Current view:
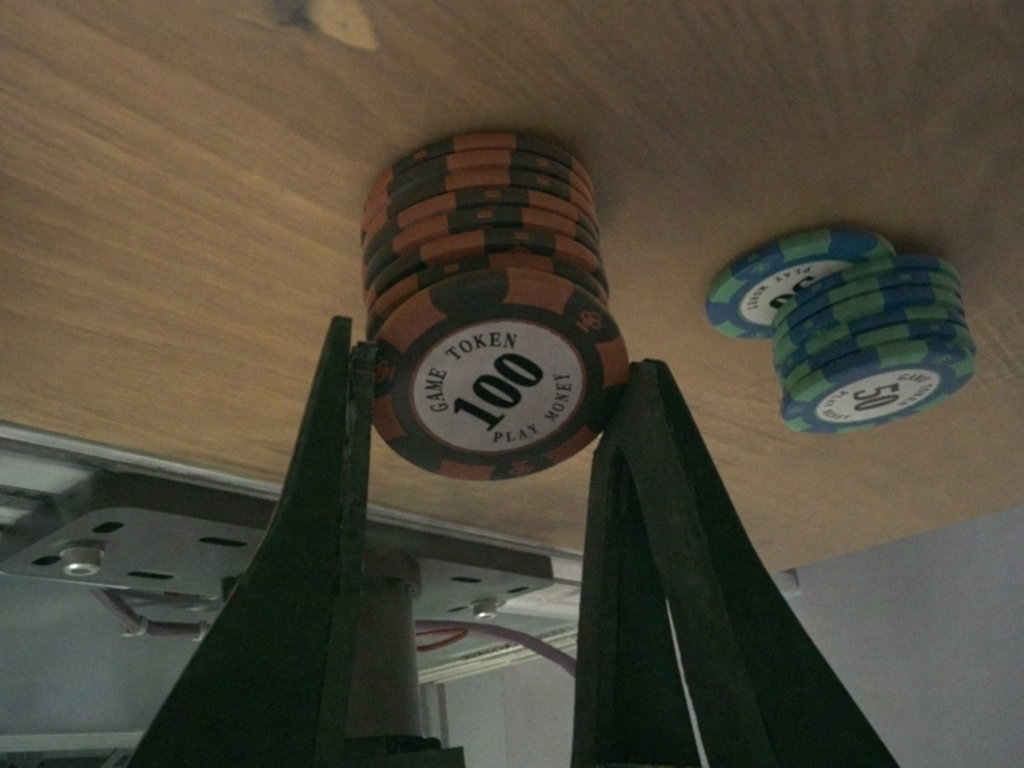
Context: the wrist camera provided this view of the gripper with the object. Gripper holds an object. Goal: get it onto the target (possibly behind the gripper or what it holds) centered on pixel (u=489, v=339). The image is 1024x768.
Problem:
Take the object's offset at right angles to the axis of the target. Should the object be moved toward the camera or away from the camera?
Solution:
away from the camera

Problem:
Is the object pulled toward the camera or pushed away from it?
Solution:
pulled

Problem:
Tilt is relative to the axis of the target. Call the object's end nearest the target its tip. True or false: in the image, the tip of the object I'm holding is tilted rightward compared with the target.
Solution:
False

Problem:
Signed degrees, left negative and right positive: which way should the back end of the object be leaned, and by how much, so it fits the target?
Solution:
-2°

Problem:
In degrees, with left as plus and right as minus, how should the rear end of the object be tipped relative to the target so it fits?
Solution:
+2°

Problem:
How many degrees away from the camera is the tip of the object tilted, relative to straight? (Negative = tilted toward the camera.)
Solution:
23°

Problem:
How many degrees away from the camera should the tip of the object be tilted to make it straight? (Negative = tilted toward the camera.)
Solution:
-23°
